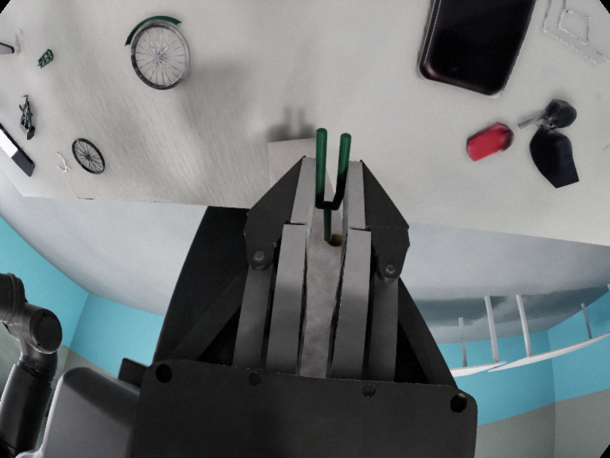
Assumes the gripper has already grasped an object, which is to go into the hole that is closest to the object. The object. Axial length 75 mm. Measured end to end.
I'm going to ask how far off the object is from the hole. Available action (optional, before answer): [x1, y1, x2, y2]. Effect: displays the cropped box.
[280, 190, 380, 290]
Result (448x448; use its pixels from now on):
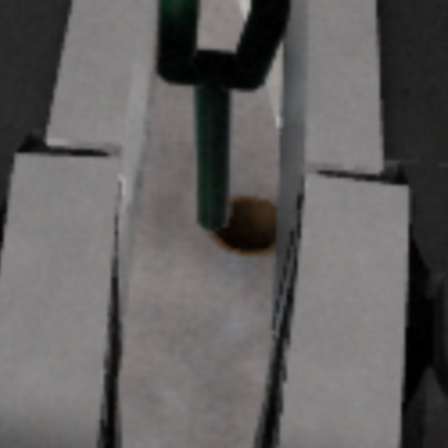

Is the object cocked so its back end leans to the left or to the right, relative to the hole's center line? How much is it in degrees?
1 deg left

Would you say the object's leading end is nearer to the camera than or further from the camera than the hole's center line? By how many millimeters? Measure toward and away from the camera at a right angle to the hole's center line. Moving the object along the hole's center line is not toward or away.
3 mm nearer

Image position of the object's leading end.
(212, 221)

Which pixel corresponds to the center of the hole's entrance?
(247, 225)

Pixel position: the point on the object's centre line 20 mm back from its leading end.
(219, 127)

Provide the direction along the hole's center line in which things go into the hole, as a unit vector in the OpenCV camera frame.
[0.02, 0.60, 0.80]

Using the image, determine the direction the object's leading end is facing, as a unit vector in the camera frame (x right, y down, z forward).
[0.03, 0.61, 0.80]

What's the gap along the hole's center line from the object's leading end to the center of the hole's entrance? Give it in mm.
4 mm

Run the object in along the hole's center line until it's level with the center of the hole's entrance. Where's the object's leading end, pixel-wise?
(210, 238)
